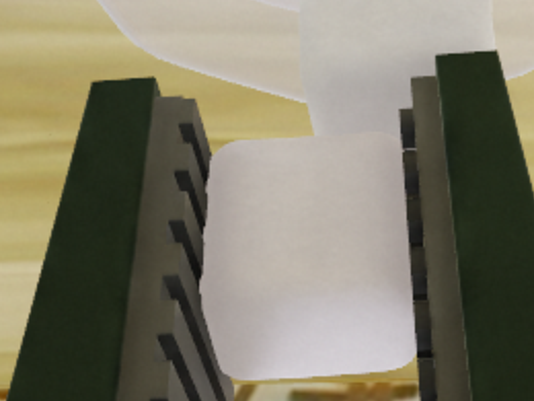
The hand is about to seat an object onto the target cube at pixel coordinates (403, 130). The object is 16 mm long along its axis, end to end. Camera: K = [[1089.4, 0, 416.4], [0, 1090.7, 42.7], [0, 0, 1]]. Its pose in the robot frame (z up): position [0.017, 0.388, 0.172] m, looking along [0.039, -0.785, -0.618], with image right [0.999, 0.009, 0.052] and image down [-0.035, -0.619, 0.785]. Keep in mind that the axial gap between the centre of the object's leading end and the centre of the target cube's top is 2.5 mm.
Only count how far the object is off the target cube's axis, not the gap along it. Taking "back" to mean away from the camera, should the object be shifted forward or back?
forward
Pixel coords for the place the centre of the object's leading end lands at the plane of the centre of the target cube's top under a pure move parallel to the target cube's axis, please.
(313, 143)
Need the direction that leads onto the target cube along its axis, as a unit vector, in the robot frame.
[0.00, 0.00, -1.00]
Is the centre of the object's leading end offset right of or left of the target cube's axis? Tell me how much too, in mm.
Left, 7.6 mm
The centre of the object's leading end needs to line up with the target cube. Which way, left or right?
Right
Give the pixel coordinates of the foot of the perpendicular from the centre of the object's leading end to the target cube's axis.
(405, 155)
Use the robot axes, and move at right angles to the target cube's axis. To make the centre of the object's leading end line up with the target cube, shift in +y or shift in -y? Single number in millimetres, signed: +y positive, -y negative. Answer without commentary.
+1.5
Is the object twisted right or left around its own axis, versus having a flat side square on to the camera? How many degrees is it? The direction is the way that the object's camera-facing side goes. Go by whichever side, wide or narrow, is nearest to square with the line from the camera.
Left, 4.0 degrees
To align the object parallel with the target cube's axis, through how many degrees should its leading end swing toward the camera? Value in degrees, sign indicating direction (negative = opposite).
+3.3
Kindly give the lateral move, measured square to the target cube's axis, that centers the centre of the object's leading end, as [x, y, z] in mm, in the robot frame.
[7.7, 1.5, 0.0]
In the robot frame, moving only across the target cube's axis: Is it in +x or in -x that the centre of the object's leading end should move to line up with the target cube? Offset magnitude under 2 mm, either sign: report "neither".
+x
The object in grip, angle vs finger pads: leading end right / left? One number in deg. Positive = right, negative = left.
0.0
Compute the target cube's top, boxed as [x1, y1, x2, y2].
[303, 70, 492, 183]
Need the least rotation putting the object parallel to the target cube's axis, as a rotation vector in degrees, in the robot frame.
[3, -1, 0]
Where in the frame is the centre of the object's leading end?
(313, 168)
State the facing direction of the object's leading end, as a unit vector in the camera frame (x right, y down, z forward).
[-0.07, -0.75, 0.66]
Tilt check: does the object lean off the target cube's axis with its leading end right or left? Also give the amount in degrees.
Left, 0.9 degrees
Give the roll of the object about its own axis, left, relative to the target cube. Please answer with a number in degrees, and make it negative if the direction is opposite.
-2.9
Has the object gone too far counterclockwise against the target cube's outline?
No
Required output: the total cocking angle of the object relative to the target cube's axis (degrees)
3.4 degrees
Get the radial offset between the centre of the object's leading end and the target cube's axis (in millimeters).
7.8 mm
